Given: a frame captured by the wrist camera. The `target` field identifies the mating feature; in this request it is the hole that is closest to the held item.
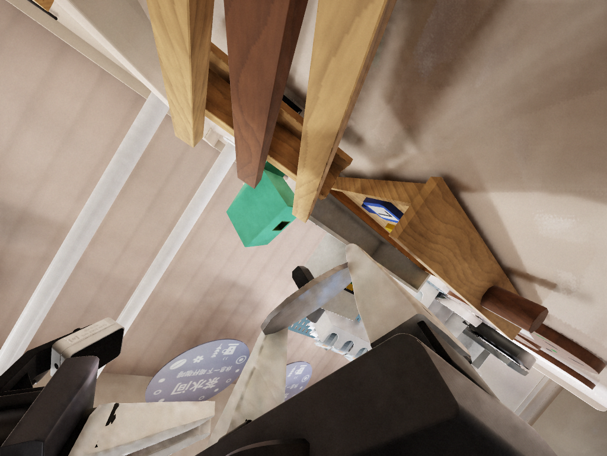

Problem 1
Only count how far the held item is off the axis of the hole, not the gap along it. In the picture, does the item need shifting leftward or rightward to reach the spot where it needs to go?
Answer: It needs shifting rightward.

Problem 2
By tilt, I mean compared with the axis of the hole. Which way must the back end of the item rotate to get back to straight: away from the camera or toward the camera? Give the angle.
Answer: Away from the camera, 13°
